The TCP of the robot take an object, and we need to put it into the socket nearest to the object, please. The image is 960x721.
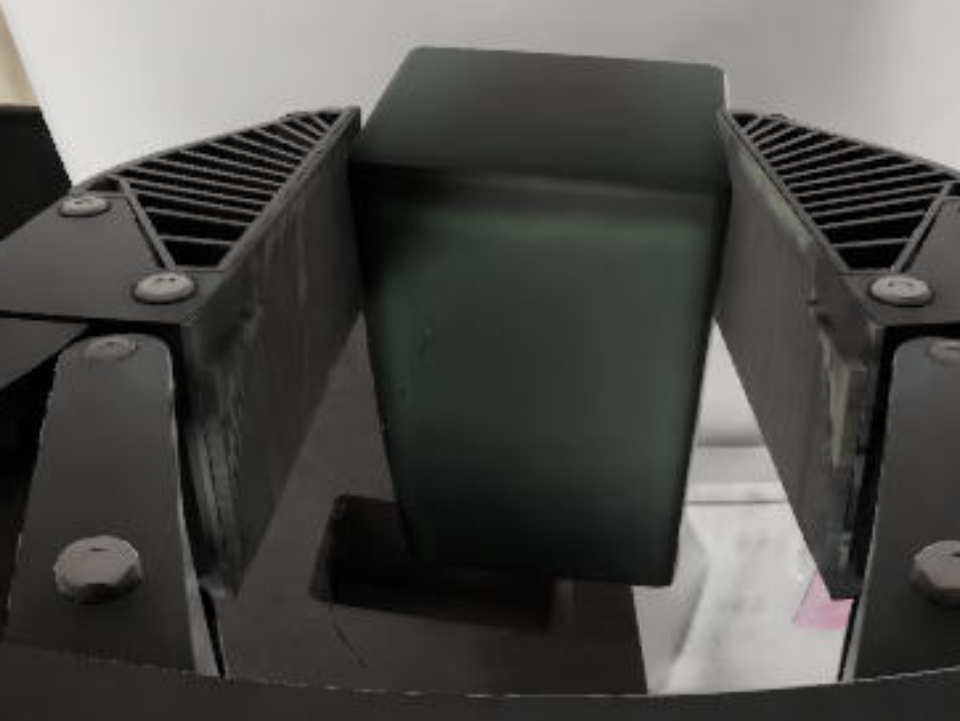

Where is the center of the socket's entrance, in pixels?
[446, 561]

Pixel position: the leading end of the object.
[550, 508]

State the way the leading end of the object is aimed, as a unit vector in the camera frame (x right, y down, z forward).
[-0.01, 0.86, 0.52]

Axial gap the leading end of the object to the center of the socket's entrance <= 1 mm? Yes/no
no

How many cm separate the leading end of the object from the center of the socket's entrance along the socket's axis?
2.0 cm

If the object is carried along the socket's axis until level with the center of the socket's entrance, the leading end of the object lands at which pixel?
[534, 585]

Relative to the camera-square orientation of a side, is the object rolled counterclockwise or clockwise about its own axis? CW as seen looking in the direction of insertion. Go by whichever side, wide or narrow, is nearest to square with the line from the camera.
clockwise

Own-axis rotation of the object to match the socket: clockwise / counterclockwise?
counterclockwise

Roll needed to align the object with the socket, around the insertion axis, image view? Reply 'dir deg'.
ccw 7.2

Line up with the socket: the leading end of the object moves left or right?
left

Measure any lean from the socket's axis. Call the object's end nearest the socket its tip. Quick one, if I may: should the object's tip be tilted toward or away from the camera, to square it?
Toward

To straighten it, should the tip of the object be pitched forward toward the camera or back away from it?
The tip should be pitched forward toward the camera.

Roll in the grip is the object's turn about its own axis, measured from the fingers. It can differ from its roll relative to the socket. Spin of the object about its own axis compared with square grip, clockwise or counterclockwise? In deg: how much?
7.5° clockwise

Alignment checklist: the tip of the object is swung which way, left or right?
right

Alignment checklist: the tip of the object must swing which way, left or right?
left

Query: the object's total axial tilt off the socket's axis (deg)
19.9
